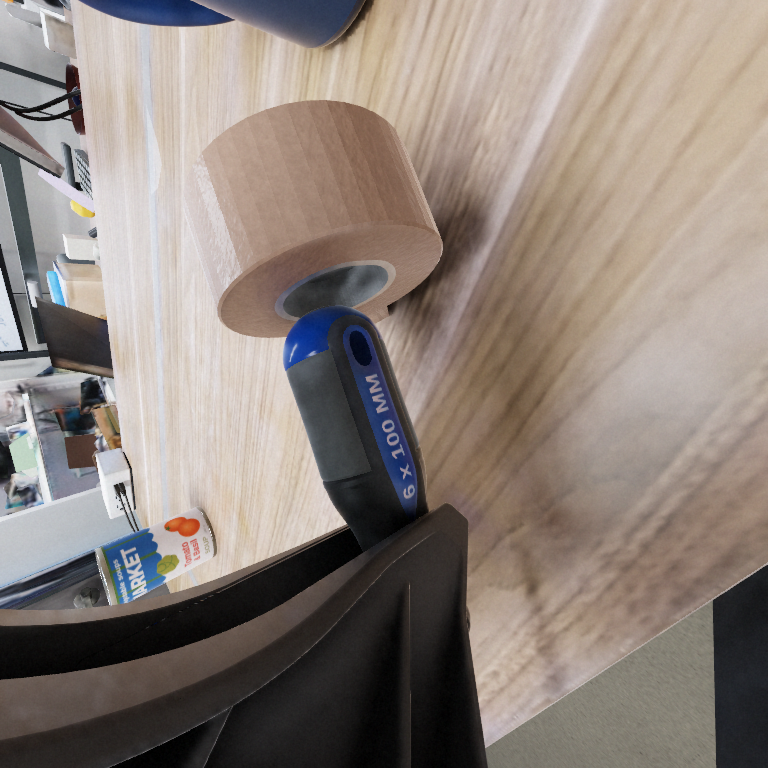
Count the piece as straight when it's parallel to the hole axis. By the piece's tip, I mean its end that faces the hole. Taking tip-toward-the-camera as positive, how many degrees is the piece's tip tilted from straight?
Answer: 1.6 degrees
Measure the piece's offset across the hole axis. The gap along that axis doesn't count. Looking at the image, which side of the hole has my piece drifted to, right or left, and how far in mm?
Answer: Left, 7 mm
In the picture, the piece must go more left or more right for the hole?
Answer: More right
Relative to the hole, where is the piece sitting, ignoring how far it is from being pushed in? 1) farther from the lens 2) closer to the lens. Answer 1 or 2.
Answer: 1
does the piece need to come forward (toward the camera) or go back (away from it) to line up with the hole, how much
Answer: forward, 6 mm
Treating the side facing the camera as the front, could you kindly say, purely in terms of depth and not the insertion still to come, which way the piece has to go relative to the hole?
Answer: Toward the front
